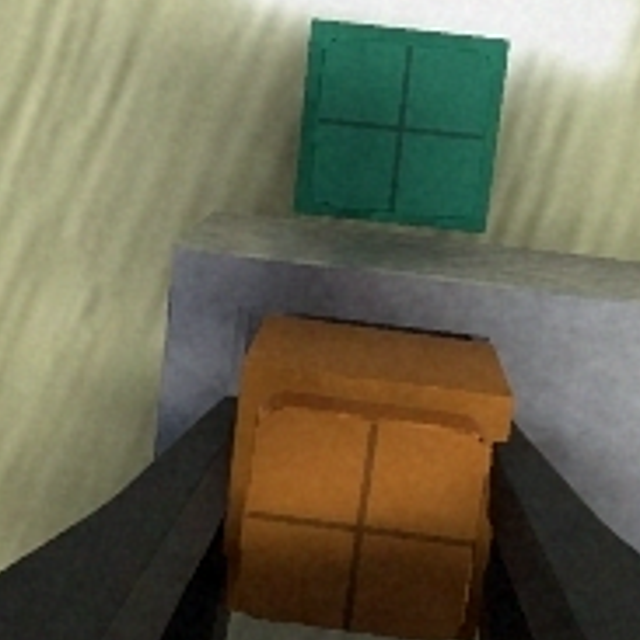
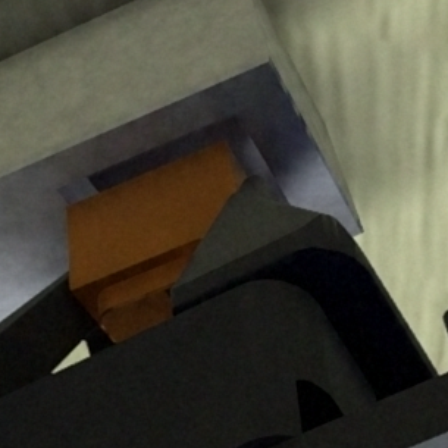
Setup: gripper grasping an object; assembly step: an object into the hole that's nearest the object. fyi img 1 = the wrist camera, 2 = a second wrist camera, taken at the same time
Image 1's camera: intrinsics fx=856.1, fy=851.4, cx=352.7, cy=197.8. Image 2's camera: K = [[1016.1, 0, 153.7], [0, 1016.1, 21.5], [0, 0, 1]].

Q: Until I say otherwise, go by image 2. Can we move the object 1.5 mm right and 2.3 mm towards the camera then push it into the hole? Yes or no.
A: Yes. It's already straight, so go ahead.

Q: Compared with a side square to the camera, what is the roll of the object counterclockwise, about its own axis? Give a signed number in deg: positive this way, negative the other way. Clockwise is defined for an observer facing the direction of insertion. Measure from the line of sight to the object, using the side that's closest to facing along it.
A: 17.5

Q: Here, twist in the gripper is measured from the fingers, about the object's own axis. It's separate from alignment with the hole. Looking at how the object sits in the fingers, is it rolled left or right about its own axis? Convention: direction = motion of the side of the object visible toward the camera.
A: right

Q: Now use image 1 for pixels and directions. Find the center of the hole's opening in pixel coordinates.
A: (348, 441)

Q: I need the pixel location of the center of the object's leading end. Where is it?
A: (364, 436)

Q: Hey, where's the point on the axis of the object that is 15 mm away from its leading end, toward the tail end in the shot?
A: (361, 489)

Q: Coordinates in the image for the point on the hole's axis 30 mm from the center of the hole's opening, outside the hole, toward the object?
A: (340, 557)

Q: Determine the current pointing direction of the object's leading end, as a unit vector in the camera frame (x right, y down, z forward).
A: [0.03, -0.16, 0.99]

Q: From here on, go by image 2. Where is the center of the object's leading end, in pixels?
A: (180, 226)

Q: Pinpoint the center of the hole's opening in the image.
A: (185, 210)

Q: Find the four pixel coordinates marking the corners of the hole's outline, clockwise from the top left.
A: (55, 189), (235, 112), (305, 230), (142, 295)

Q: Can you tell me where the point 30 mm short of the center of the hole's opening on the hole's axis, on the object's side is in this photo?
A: (210, 347)

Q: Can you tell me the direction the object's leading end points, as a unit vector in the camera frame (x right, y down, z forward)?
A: [-0.11, -0.58, 0.81]

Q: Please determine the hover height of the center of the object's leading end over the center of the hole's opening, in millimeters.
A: 1.7

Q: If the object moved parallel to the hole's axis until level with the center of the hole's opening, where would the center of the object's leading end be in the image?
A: (179, 220)

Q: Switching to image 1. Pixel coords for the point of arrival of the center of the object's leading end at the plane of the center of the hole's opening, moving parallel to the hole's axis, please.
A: (364, 431)

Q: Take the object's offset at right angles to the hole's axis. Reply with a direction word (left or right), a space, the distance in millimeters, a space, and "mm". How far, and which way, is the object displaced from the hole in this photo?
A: right 2.2 mm

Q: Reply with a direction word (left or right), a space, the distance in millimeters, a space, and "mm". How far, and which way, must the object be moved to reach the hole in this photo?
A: left 2.2 mm

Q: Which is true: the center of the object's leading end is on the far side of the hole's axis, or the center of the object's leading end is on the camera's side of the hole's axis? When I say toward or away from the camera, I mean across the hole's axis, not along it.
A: camera's side

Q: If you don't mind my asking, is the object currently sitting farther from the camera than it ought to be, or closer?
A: closer
